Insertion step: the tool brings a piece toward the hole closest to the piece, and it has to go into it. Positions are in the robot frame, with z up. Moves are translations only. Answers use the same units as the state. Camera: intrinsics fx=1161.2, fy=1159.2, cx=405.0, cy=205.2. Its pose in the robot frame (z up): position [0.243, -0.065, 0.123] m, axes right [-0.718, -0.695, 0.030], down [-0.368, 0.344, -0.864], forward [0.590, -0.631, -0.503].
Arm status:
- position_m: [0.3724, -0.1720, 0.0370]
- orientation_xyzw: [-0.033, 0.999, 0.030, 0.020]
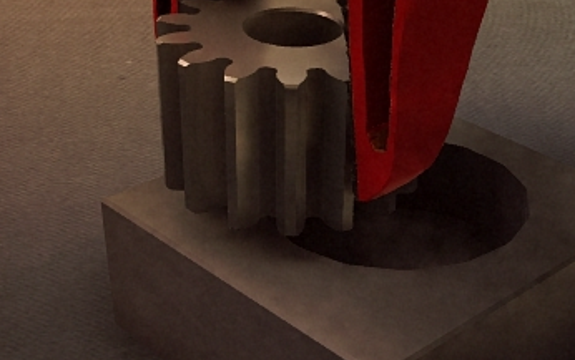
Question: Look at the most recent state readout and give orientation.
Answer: [-0.033, 0.999, 0.030, 0.020]
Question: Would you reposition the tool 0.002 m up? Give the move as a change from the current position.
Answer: [0.0000, 0.0000, 0.0020]
